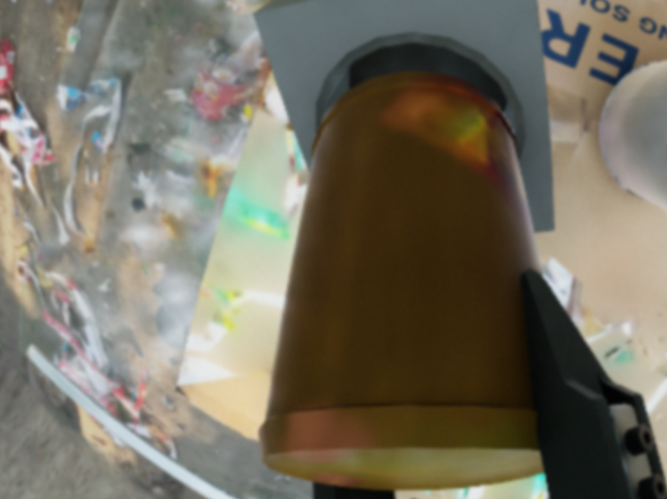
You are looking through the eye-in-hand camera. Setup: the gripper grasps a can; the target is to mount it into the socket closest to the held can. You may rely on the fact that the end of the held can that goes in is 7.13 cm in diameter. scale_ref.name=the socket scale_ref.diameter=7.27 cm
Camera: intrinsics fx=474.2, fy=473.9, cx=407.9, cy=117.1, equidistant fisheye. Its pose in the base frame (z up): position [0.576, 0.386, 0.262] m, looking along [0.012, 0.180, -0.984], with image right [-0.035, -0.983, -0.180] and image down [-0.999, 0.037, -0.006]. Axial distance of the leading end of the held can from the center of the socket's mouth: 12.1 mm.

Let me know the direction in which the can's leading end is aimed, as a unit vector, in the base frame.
[0.63, 0.12, -0.77]
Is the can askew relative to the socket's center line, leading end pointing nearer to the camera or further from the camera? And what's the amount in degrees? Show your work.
If it were straight, the can would be seen about 35° from end-on
It's seen about 43° from end-on
Its back end leans 43 - 35 = 8° further from the camera, so its leading end points nearer to the camera
Answer: 8° nearer
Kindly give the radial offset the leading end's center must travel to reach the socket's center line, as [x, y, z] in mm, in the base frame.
[0.2, 0.1, 0.1]
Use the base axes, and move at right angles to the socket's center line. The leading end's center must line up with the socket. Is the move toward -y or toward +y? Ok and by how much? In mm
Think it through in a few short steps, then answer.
Move to the right ≈ -0.2 mm, along [-0.24, -0.96, -0.15]
Move further from the camera ≈ -0.2 mm, along [-0.83, 0.28, -0.47]
y: -0.2 × -0.96 + -0.2 × 0.28 = 0.1 mm
Answer: 0.1 mm +y
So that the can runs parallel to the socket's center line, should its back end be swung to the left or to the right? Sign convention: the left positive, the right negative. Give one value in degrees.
+9
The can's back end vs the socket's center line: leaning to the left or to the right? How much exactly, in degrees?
9° right
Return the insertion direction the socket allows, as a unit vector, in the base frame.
[0.50, 0.01, -0.87]
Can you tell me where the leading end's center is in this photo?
(415, 153)
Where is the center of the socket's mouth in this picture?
(418, 134)
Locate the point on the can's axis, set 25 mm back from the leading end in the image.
(416, 207)
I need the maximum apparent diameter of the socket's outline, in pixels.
191
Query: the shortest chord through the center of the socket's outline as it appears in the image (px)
163
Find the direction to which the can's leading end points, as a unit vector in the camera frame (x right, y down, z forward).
[0.00, -0.62, 0.78]
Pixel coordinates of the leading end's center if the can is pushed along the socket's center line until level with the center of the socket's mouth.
(418, 135)
